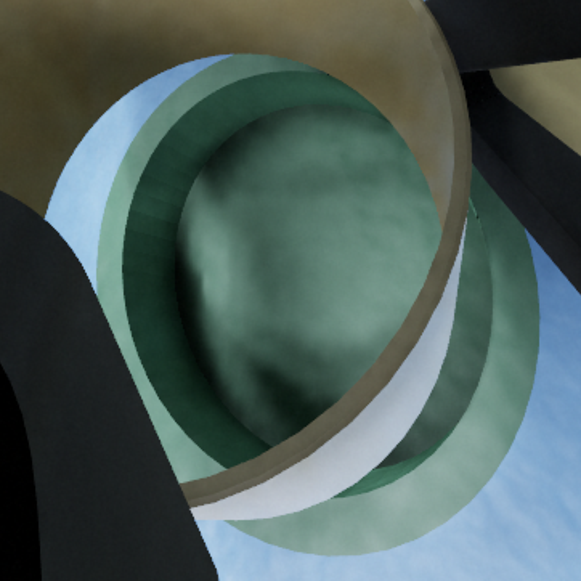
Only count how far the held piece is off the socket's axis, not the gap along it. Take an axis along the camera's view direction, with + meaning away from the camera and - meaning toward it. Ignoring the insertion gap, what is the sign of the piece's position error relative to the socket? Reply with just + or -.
+
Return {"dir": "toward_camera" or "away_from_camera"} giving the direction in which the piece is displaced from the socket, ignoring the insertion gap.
{"dir": "away_from_camera"}
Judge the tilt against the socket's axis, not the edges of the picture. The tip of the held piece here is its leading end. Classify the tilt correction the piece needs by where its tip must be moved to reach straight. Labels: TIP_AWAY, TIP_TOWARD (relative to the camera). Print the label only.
TIP_TOWARD
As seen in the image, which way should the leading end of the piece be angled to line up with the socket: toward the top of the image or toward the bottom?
top
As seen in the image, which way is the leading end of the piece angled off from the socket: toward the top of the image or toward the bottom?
bottom
